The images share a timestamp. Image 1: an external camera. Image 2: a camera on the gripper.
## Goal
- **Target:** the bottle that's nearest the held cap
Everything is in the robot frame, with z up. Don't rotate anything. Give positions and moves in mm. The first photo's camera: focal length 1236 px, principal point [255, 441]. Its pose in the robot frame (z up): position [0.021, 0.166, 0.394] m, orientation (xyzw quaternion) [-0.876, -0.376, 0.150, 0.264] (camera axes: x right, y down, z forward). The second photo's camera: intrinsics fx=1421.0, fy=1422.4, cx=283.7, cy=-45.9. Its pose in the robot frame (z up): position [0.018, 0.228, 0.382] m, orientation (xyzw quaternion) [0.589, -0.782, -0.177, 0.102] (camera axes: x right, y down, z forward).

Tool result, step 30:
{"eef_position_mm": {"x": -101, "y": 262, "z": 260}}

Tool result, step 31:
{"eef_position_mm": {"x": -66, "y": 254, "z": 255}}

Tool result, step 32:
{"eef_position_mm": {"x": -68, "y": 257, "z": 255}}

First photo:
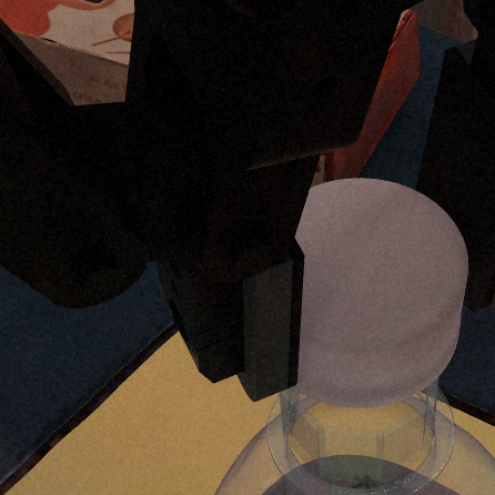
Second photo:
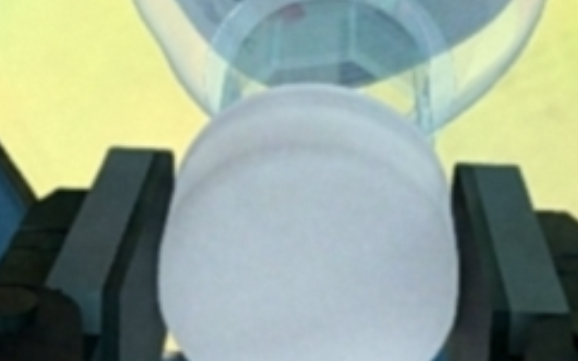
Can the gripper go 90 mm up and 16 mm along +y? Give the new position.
{"x": -68, "y": 273, "z": 345}

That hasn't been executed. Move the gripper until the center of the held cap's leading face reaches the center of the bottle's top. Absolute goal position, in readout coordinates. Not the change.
{"x": -64, "y": 254, "z": 248}
